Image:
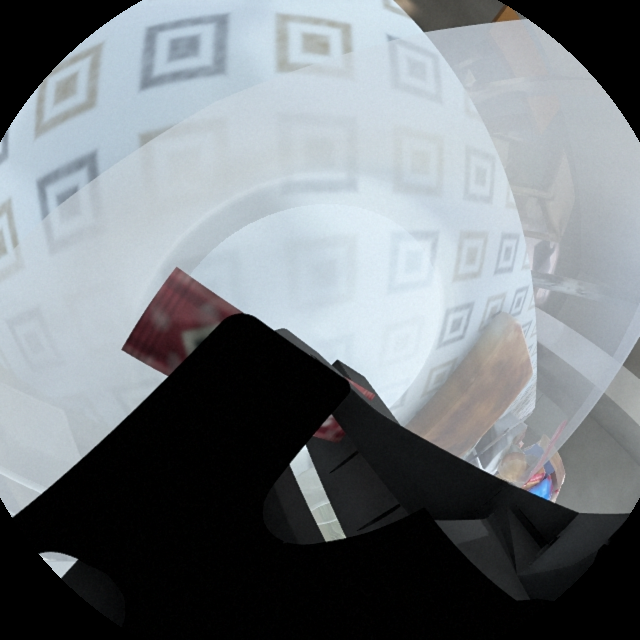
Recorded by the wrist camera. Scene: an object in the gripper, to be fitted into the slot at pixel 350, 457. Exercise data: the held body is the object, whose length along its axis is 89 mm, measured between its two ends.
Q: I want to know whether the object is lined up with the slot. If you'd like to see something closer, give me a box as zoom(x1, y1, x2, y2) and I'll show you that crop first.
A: zoom(160, 250, 470, 560)
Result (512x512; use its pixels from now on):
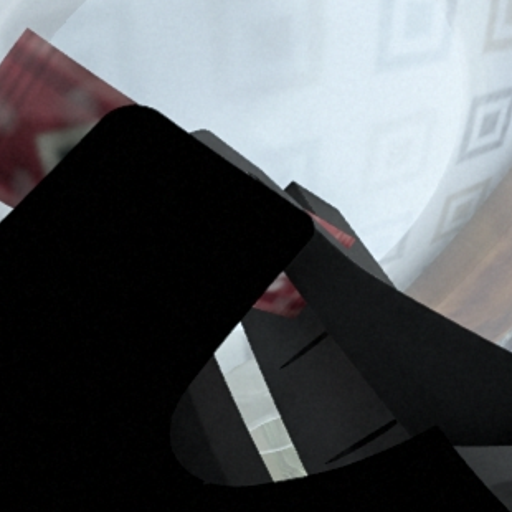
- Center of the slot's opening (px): (315, 342)
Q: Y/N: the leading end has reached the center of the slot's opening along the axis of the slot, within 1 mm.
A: No
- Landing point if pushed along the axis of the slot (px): (334, 284)
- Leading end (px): (325, 280)
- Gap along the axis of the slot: 4.7 mm
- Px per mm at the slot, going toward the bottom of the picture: 3.7
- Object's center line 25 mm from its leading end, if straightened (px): (260, 254)
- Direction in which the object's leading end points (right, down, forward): [0.66, 0.51, 0.55]
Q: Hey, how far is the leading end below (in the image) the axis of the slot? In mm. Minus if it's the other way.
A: -16.4
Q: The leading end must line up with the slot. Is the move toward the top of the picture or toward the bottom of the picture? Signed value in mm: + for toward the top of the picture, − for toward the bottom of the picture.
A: -16.4
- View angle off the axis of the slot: 35 degrees
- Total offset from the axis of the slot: 16.4 mm
